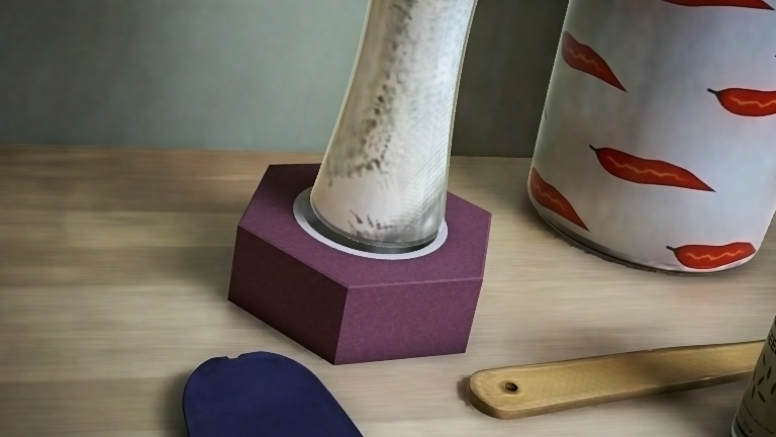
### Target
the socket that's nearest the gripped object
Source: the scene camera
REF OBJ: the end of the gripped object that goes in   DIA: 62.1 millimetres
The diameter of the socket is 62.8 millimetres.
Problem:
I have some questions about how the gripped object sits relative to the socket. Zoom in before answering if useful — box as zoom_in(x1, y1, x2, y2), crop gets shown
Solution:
zoom_in(260, 0, 620, 360)
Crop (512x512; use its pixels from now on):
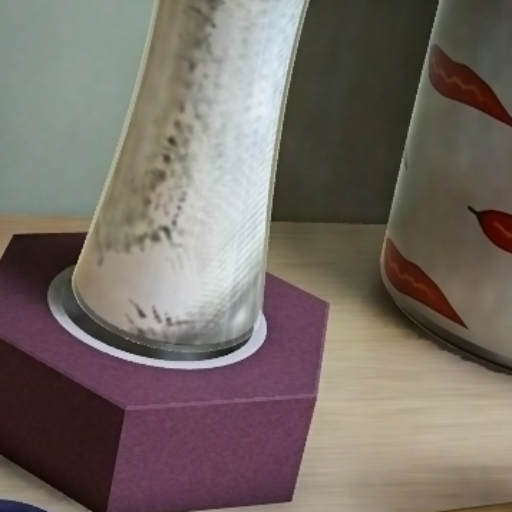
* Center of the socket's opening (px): (157, 309)
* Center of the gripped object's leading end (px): (166, 298)
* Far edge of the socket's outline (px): (166, 265)
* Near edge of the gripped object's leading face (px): (157, 350)
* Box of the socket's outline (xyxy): [60, 262, 253, 361]
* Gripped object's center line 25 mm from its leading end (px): (181, 231)
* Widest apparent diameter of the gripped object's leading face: 193 px
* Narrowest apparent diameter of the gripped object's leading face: 100 px
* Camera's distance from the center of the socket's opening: 56.8 cm
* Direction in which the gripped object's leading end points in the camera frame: [-0.19, 0.83, 0.52]
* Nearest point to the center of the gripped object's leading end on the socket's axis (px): (159, 299)
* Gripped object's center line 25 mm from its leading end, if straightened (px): (180, 228)
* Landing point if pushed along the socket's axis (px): (164, 309)

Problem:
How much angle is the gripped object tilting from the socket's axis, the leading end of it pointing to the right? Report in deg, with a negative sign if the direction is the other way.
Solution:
-1

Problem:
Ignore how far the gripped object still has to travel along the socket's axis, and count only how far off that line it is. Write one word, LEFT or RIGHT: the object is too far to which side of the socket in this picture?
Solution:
RIGHT

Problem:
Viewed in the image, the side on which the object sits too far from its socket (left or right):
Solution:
Right

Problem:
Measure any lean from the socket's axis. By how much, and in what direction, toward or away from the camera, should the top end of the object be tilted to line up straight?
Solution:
3° away from the camera

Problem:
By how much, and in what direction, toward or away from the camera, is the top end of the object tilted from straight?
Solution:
3° toward the camera
